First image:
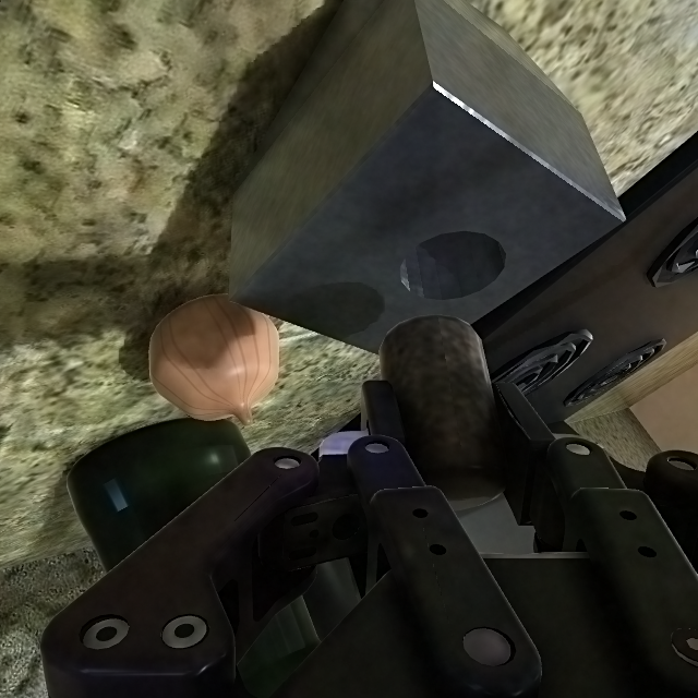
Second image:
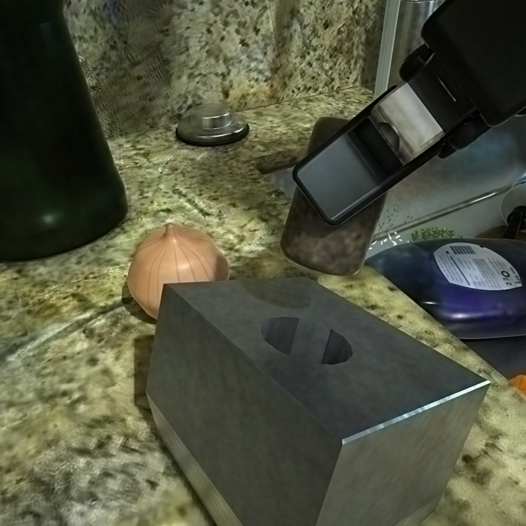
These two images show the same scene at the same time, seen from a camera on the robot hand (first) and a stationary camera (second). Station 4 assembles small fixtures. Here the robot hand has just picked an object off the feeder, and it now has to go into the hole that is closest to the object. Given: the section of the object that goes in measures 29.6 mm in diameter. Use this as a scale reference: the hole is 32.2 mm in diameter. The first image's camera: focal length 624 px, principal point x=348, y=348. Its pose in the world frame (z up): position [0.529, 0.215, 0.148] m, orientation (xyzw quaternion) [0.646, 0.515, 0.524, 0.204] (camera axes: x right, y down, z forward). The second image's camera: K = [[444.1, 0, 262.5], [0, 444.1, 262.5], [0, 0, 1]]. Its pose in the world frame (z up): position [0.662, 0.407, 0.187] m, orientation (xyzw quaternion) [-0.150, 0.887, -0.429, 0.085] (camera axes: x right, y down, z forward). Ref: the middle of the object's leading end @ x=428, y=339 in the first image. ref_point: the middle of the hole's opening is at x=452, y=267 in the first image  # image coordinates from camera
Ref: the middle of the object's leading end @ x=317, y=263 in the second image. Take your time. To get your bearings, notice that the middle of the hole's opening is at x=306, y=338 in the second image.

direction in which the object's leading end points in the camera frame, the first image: [-0.04, -0.82, 0.57]
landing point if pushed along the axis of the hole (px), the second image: x=301, y=324
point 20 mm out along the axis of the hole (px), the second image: x=321, y=284
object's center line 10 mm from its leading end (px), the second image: x=326, y=236
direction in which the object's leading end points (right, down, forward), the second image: [-0.26, 0.93, 0.27]
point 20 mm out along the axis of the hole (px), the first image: x=463, y=320
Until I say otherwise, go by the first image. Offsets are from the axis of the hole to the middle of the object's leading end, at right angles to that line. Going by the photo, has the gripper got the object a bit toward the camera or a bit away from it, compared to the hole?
A bit away from the camera, 1.2 mm.
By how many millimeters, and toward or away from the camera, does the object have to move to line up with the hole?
1.2 mm toward the camera.
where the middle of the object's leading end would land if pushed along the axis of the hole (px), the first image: x=417, y=277
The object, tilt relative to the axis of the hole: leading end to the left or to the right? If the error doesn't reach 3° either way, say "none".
none
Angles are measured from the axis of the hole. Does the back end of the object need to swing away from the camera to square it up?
Yes
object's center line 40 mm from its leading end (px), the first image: x=446, y=466
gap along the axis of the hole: 0.0235 m
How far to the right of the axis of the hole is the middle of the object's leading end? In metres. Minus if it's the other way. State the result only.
-0.0110
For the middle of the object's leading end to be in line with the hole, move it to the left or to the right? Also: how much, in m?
right, 0.0110 m
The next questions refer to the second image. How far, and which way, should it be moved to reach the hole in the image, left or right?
3.1 mm right
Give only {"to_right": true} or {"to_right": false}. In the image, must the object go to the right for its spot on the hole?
{"to_right": true}
